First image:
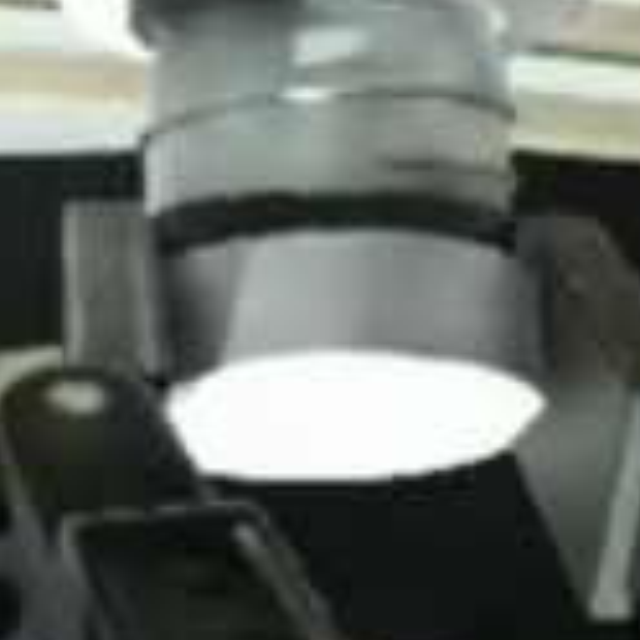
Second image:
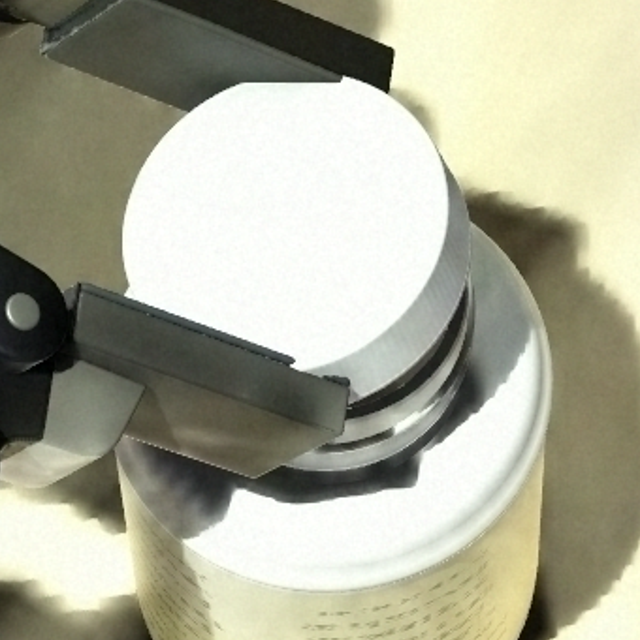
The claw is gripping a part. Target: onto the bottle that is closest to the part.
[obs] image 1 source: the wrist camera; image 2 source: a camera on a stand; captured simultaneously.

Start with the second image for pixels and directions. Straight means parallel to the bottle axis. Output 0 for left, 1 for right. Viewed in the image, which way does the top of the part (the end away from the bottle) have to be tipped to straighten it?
1
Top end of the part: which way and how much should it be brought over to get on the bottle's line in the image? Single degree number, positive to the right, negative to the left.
13°
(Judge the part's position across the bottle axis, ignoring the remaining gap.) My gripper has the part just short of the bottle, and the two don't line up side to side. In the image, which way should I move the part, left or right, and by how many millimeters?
Right, 1.8 mm
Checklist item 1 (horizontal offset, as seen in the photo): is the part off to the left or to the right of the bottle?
Left
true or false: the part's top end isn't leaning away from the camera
false
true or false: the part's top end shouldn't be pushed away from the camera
true
